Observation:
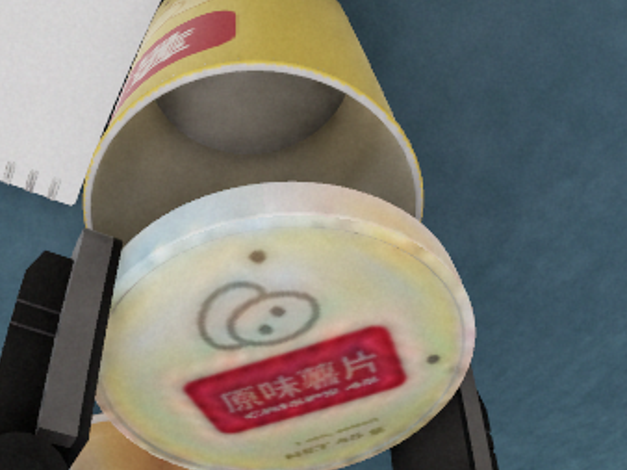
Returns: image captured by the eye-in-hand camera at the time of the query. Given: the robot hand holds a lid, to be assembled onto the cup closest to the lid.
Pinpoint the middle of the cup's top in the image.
[253, 224]
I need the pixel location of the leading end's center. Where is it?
[279, 342]
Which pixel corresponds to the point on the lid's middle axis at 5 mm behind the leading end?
[282, 362]
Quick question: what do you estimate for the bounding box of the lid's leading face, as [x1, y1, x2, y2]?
[90, 182, 460, 447]
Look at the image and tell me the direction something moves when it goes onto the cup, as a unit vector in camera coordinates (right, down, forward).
[-0.07, -0.69, 0.72]
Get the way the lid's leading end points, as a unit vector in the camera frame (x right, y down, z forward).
[-0.10, -0.68, 0.73]
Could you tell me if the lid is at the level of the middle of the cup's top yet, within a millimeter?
No
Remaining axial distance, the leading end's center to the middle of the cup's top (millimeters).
18.1 mm
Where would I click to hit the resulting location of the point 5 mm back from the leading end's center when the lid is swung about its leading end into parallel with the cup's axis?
[281, 363]
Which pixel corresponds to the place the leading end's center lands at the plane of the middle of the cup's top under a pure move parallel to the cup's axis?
[275, 278]
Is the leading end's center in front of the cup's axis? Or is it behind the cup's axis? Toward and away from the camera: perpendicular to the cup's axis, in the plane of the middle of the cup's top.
Behind
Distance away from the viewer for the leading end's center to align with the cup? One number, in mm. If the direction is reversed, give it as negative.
-14.5
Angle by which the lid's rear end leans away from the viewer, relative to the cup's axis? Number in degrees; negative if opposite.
-1
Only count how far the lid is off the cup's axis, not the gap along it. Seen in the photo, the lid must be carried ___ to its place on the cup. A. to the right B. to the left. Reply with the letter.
B
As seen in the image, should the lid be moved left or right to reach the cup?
Left
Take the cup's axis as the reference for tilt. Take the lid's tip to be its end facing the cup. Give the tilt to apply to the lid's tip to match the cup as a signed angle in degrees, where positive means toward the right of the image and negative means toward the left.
+2°
